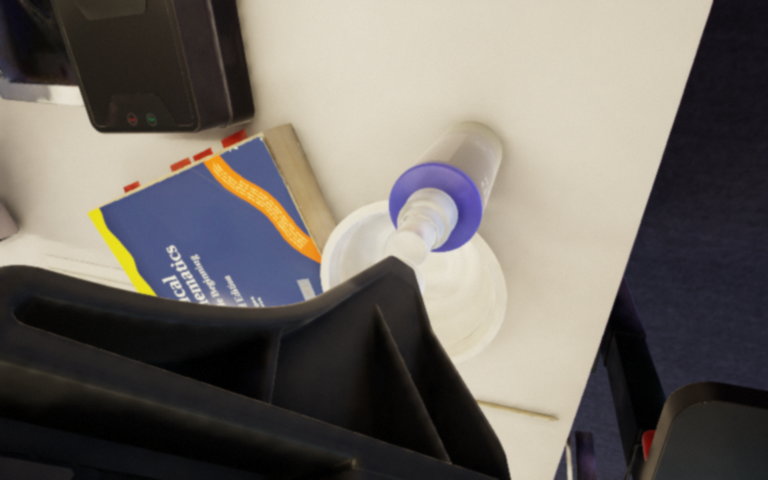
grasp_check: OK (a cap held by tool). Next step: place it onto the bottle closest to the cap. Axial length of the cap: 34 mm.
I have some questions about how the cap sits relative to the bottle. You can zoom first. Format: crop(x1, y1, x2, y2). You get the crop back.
crop(350, 210, 460, 320)
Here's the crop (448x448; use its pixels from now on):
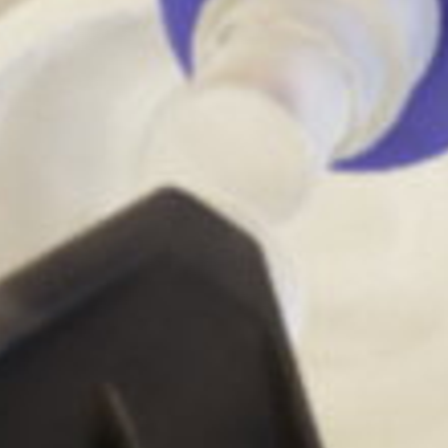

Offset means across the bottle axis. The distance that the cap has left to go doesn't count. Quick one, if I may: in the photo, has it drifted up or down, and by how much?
Down, 3 mm

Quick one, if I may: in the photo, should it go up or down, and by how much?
Up, 3 mm

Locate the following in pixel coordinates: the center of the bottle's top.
(235, 163)

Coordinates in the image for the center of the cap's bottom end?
(193, 286)

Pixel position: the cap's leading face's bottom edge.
(192, 383)

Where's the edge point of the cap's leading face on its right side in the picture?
(305, 305)

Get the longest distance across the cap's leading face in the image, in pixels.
231

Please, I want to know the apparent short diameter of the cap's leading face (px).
190

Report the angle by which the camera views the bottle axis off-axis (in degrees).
30

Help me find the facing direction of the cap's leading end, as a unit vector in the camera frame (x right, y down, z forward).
[0.31, -0.41, 0.86]

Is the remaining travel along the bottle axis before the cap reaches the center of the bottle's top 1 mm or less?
no

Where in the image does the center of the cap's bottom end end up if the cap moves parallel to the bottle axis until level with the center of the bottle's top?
(251, 190)
